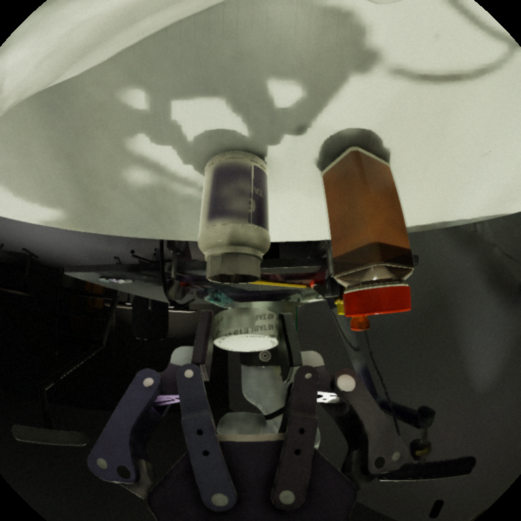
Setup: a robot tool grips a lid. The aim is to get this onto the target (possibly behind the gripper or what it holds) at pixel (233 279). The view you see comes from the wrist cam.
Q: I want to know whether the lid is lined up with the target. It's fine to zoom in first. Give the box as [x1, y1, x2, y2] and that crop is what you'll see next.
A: [200, 260, 320, 380]
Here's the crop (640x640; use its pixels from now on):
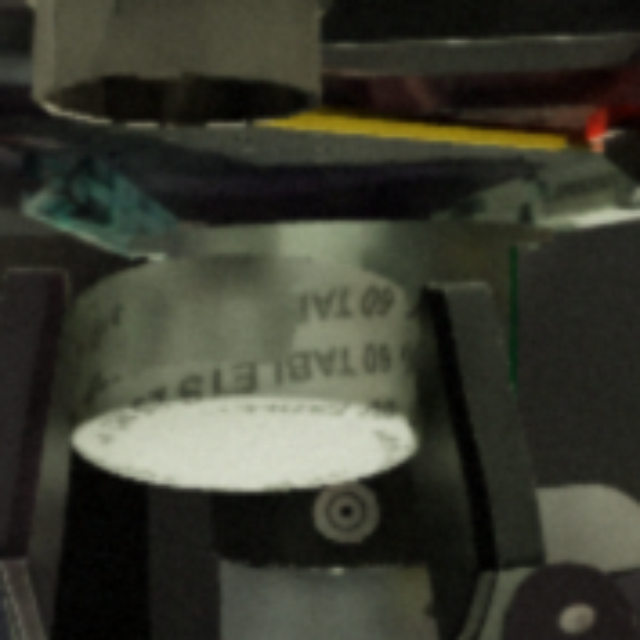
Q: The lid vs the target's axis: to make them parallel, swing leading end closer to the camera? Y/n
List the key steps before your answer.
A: If it were straight, the lid would be seen about 90° from end-on
It's seen about 69° from end-on
Its rear end leans 90 - 69 = 21° closer to the camera, so its leading end points farther from the camera
Final answer: yes
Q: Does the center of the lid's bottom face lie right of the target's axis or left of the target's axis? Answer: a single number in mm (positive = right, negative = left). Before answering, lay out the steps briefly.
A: Leading end at (245, 325), target at (177, 105)
Gap along the axis ≈ 25.3 mm
Pushed straight on, it lands at (244, 106)
Its miss has a component of 66.8 px right
Scale that way ≈ 8.61 px/mm
Offset = 66.8 / 8.61 = 7.8 mm
Final answer: +7.8
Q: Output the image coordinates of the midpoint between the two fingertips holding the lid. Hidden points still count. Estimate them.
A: (244, 320)
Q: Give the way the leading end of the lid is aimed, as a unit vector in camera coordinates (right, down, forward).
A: [-0.03, -0.81, 0.59]
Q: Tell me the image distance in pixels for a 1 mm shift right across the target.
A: 8.6
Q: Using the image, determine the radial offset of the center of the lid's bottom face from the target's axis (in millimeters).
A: 7.8
